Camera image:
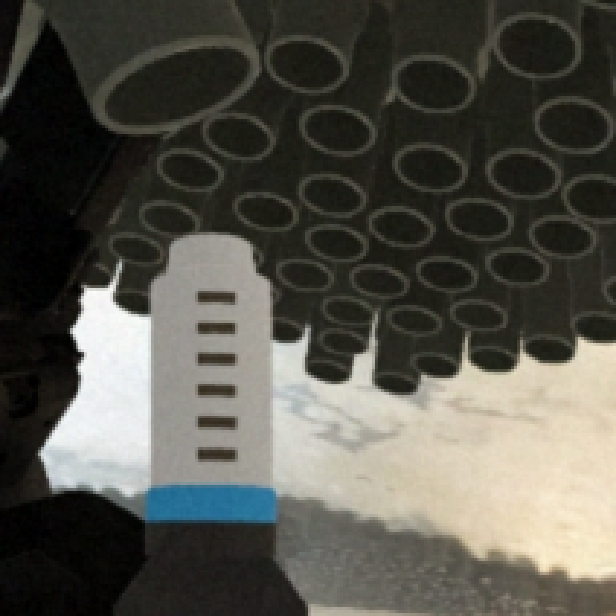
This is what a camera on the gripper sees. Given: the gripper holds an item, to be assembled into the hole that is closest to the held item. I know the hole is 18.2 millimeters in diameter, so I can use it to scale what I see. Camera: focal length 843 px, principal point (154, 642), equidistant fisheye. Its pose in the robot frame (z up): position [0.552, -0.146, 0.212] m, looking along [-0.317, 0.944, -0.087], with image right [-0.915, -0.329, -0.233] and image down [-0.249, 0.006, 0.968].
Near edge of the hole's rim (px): (165, 55)
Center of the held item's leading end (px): (210, 247)
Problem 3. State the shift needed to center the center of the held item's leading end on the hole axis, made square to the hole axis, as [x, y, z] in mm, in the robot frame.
[0.8, -8.4, 0.5]
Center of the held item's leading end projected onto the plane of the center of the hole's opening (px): (161, 127)
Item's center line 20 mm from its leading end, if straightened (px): (266, 396)
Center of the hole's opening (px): (179, 91)
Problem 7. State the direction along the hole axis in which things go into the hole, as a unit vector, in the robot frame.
[0.57, 0.00, -0.82]
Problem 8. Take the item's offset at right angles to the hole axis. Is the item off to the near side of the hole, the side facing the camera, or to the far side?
far
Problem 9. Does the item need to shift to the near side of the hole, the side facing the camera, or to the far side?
near
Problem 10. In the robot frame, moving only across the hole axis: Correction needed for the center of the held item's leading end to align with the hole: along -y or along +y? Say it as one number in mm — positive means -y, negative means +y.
8.4
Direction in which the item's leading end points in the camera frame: [0.00, -0.99, -0.13]
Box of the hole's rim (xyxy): [104, 46, 251, 130]
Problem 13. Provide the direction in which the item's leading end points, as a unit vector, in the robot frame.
[0.29, -0.13, -0.95]
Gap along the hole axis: 18.1 mm
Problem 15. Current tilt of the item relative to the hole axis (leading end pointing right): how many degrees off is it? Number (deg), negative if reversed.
19
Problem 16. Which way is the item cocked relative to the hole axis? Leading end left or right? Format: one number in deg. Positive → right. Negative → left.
19
